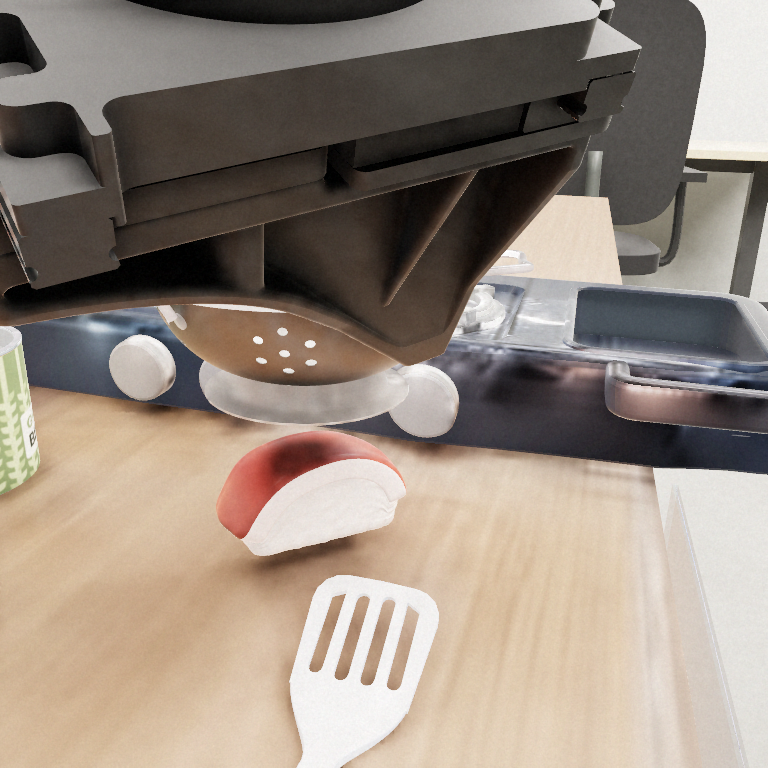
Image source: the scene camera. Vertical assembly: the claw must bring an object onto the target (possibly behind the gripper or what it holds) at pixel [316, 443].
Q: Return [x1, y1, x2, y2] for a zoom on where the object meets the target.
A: [210, 230, 490, 510]
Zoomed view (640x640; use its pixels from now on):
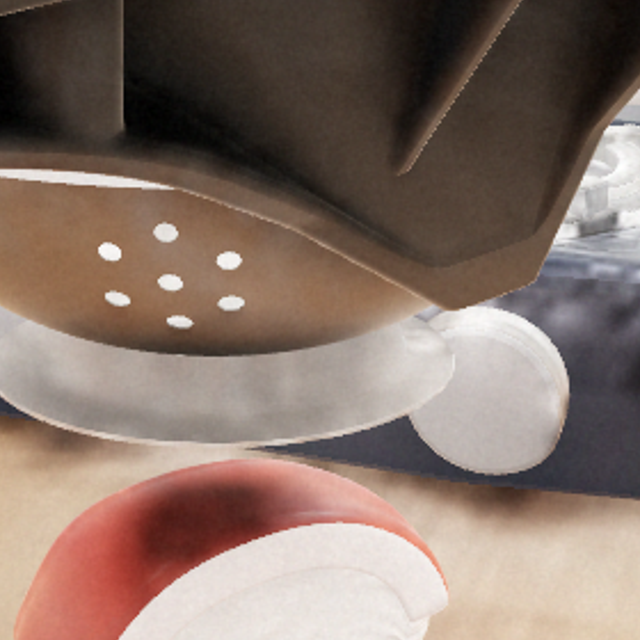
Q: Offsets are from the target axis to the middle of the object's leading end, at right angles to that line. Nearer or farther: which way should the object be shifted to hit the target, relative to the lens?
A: Farther
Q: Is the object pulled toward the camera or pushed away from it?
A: pulled
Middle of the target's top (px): (244, 487)
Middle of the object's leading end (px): (223, 360)
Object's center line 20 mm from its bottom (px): (221, 213)
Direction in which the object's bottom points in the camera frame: [-0.02, 0.94, 0.35]
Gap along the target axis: 20 mm
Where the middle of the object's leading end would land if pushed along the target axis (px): (225, 498)
